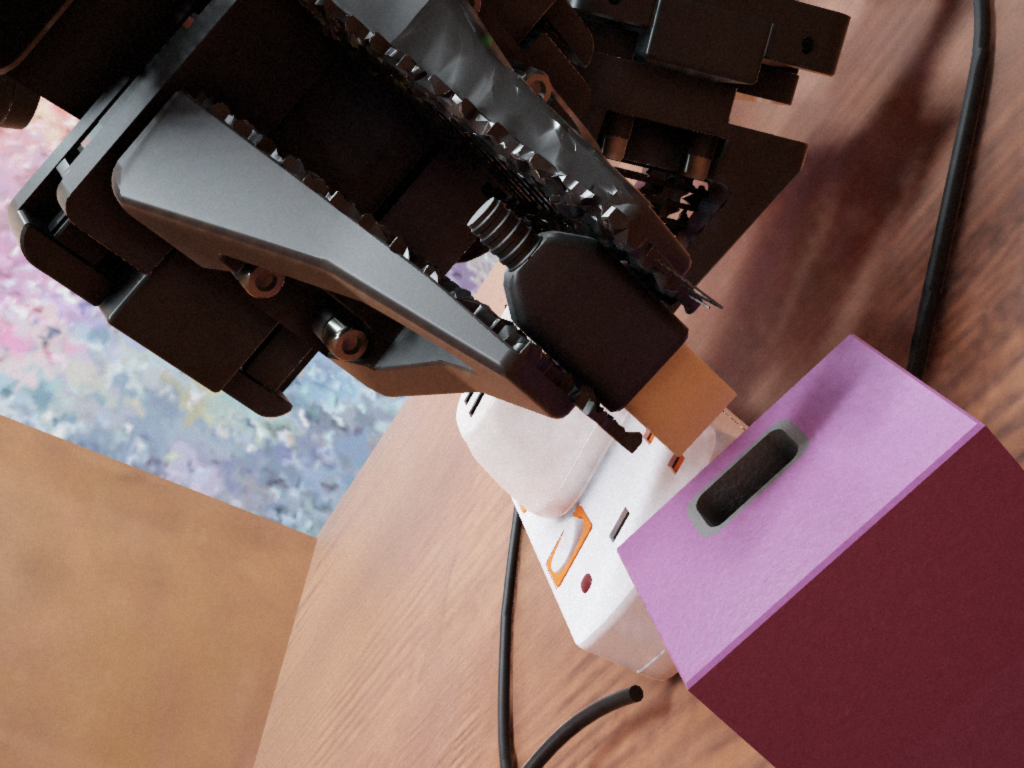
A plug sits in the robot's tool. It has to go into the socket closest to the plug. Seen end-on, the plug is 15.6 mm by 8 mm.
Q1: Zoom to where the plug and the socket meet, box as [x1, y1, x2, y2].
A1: [410, 160, 950, 700]
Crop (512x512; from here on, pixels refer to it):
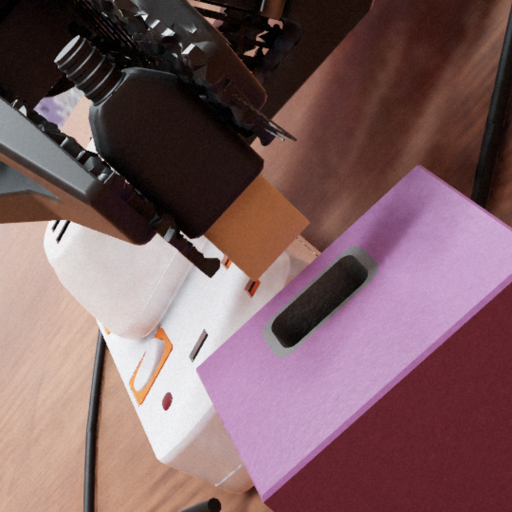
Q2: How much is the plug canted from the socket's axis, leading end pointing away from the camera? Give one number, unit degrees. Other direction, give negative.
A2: -4.7
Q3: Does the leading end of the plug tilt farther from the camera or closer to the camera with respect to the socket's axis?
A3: closer
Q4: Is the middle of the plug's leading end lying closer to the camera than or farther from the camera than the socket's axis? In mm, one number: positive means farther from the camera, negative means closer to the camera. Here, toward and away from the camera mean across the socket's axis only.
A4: -1.4
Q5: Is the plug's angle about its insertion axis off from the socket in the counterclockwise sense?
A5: Yes.
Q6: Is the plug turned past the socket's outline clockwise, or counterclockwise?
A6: counterclockwise
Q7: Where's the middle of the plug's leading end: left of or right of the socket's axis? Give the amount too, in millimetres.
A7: right, 1.1 mm
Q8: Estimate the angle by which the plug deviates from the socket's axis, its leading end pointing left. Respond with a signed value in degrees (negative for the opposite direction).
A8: -1.8
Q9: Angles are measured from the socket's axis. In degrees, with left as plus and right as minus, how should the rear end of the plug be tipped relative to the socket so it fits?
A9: -1.8°
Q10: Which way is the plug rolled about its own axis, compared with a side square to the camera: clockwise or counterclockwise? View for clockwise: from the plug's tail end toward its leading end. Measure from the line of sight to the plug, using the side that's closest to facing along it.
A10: counterclockwise
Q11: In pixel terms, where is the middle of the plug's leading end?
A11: x=277, y=248
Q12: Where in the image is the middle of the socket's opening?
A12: x=318, y=300
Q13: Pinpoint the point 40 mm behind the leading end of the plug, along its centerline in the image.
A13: x=84, y=64
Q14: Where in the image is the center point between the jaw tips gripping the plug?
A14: x=181, y=147
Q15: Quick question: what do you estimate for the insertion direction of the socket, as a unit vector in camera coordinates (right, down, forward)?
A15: [0.68, 0.65, 0.35]
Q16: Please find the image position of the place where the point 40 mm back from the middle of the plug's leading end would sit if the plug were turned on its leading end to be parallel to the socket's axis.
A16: x=94, y=62
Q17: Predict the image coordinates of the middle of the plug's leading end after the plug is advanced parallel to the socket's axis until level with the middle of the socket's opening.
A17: x=327, y=299
